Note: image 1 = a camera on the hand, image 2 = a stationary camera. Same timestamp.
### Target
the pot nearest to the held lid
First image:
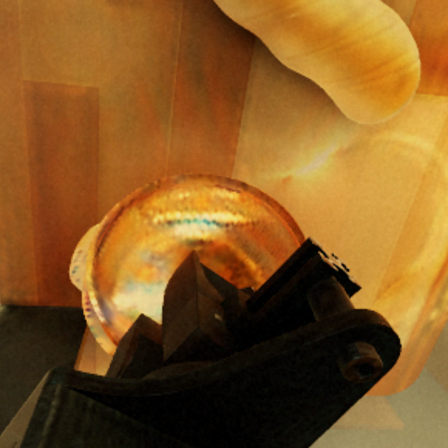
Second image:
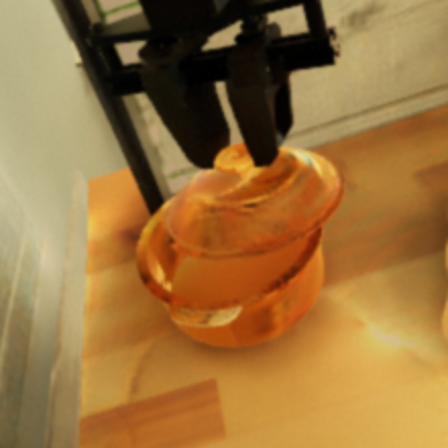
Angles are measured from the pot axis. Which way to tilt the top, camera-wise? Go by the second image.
Toward the camera.
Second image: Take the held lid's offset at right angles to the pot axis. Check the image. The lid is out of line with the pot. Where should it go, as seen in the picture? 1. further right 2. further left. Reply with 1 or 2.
2
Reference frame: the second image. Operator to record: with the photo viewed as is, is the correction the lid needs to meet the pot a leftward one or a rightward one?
Leftward
